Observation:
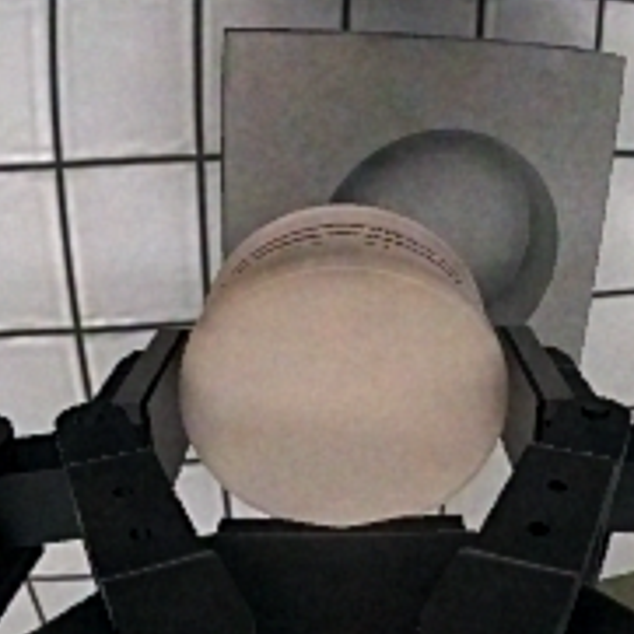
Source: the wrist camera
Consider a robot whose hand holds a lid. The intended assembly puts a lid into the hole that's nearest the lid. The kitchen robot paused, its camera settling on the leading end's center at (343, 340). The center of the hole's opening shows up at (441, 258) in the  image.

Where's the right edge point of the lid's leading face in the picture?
(485, 335)

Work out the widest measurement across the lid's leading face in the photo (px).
282 px

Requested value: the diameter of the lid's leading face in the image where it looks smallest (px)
249 px

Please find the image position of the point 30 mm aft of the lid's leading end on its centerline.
(343, 413)

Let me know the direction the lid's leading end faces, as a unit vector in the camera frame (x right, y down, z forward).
[-0.08, -0.36, 0.93]

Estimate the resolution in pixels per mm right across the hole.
3.8

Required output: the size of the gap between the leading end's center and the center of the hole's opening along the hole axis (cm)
1.80 cm

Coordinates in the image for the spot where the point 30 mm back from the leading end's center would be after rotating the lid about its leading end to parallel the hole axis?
(374, 410)

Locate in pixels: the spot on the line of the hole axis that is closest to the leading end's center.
(465, 285)

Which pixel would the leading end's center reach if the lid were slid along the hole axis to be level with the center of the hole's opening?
(330, 308)

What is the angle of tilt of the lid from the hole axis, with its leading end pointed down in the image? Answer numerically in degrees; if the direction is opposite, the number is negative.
0

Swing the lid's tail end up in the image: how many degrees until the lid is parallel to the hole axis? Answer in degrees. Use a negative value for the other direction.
0

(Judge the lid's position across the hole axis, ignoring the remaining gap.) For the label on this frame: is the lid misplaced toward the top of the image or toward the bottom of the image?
Bottom
